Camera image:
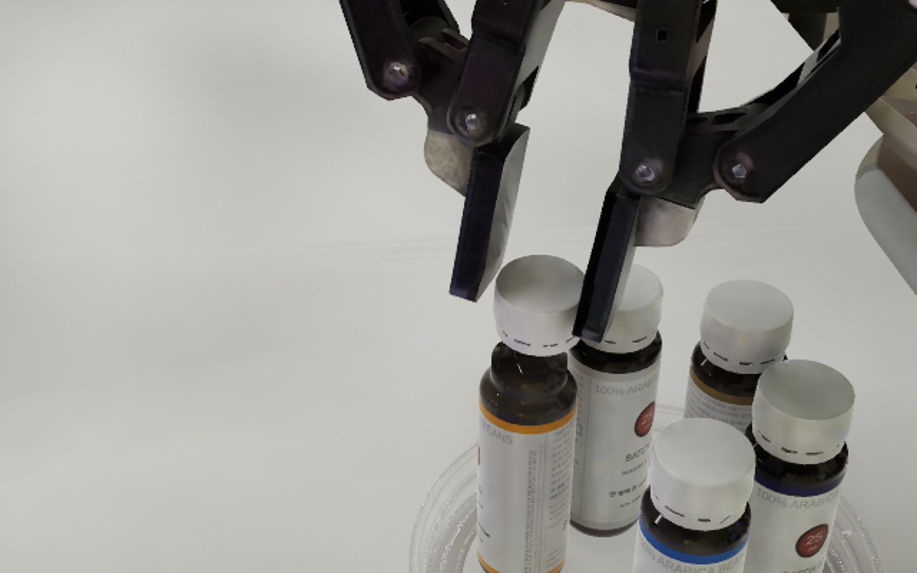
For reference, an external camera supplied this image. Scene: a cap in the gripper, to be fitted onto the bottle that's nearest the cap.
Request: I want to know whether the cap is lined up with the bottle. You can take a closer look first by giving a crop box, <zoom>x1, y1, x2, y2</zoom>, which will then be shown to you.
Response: <zoom>430, 250, 620, 440</zoom>
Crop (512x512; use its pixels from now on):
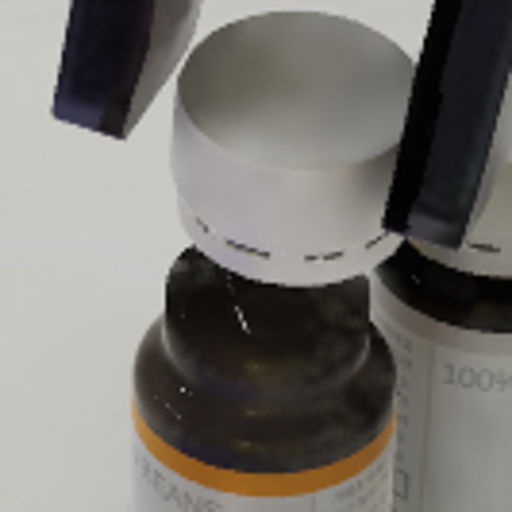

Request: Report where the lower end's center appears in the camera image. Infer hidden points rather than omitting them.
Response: (293, 205)

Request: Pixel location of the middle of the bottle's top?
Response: (268, 288)

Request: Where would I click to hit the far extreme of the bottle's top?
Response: (271, 224)

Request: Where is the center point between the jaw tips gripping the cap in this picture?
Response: (289, 142)

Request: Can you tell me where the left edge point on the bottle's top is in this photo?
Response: (164, 284)

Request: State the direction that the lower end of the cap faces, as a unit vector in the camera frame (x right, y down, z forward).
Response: [-0.01, 0.76, 0.65]

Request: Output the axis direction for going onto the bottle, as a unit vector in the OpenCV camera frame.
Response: [0.00, 0.81, 0.59]

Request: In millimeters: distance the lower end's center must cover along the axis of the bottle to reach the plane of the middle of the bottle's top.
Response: 8.5 mm

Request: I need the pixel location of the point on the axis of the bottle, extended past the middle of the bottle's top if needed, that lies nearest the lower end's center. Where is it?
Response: (271, 212)

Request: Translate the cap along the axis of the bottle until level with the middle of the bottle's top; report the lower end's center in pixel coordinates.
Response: (290, 281)

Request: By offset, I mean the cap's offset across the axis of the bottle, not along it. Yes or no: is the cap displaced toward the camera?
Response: No

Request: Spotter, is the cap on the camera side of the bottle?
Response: No

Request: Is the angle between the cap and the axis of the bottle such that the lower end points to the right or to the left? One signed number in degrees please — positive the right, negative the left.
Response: -1

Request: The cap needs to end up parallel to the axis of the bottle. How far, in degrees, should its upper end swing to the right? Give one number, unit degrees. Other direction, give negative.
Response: -1

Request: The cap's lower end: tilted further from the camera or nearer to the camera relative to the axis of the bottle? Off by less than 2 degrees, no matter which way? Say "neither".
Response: Further

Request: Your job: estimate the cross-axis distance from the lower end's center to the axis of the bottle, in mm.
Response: 2.3 mm
